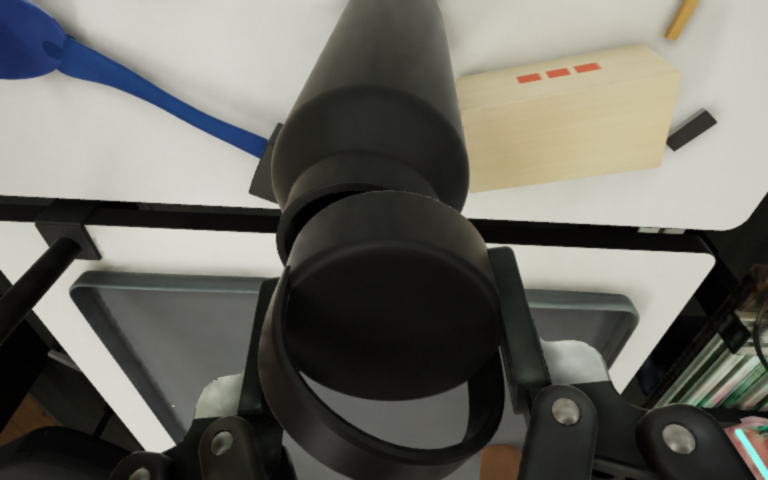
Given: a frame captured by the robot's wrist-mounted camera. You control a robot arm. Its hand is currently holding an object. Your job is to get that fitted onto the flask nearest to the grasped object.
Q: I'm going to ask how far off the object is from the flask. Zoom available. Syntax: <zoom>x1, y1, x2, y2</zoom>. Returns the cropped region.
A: <zoom>160, 30, 610, 480</zoom>
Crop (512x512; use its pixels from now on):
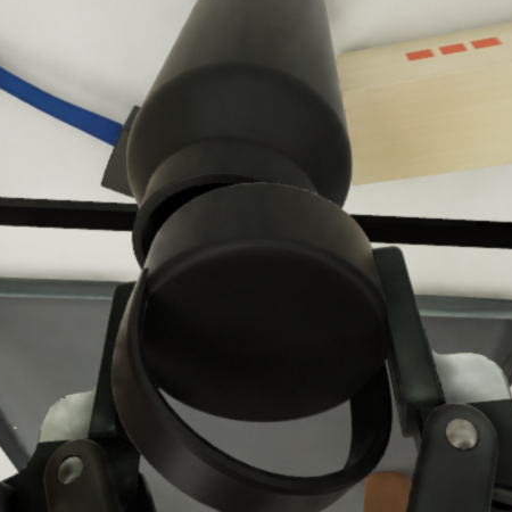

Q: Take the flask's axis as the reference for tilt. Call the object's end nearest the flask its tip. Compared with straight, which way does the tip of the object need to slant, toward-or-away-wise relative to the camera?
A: Toward the camera

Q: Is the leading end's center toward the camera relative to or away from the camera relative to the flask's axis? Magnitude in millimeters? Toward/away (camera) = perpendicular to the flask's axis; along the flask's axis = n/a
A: away, 1.9 mm

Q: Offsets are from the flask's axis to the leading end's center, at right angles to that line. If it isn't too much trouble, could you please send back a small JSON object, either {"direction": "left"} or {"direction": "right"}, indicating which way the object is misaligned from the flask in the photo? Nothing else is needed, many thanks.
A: {"direction": "right"}

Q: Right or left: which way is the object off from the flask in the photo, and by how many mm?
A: Right, 9.8 mm
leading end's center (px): (261, 280)
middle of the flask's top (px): (227, 253)
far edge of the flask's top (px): (223, 316)
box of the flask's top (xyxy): [133, 172, 323, 316]
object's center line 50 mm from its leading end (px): (255, 462)
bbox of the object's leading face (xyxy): [147, 181, 376, 355]
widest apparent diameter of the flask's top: 192 px
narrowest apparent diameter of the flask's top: 140 px
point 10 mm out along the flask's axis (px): (223, 280)
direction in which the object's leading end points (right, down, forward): [0.03, -0.60, 0.80]
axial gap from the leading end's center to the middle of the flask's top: 6.9 mm
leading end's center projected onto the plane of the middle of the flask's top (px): (262, 262)
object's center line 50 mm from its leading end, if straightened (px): (249, 472)
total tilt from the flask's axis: 4.5°
